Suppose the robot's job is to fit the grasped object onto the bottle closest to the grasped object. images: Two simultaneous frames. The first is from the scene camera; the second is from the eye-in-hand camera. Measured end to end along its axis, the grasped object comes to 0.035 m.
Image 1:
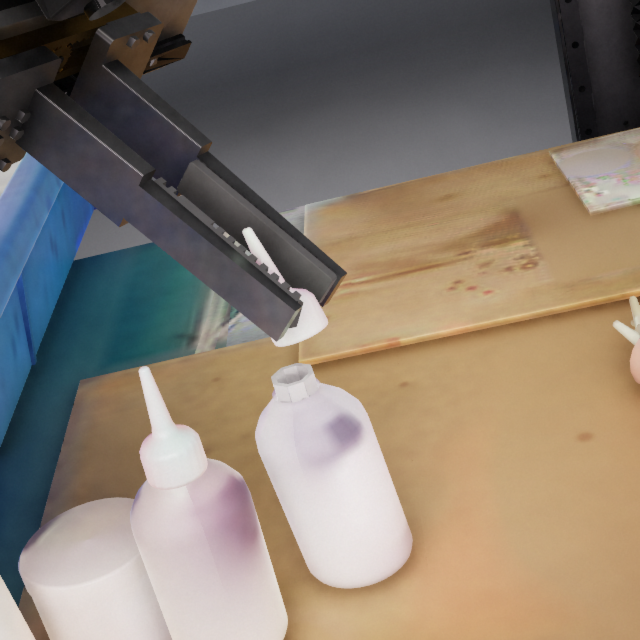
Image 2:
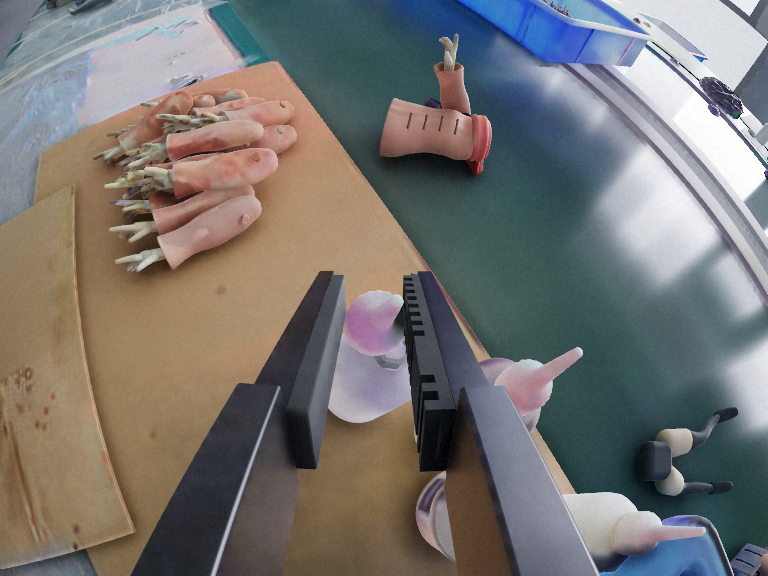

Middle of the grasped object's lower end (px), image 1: [302, 334]
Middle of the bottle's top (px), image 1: [292, 374]
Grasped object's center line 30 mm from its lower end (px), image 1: [255, 243]
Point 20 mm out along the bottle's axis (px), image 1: [274, 312]
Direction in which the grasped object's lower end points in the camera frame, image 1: [0.43, 0.85, 0.31]
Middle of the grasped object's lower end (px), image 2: [372, 326]
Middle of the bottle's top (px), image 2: [394, 343]
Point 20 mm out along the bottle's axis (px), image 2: [407, 317]
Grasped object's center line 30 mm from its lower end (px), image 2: [390, 305]
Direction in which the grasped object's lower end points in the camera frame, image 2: [-0.14, 0.24, 0.96]
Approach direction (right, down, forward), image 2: [-0.13, 0.46, 0.88]
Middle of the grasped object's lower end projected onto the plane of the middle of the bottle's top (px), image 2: [369, 337]
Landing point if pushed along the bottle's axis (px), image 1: [310, 361]
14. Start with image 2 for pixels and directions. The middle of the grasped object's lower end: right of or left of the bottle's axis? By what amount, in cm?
Left, 0.76 cm
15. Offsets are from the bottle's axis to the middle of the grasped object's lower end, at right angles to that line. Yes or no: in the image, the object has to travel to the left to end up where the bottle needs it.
No
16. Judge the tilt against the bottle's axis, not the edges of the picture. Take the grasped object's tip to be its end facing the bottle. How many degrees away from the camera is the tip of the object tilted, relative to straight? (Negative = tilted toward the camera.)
13°
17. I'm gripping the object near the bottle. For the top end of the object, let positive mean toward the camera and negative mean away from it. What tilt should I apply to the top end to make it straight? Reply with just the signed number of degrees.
-13
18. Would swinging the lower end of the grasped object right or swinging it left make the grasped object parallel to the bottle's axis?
Right
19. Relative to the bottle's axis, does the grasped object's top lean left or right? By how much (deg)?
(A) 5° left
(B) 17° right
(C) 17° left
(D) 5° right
D
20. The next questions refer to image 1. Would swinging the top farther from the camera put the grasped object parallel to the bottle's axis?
No
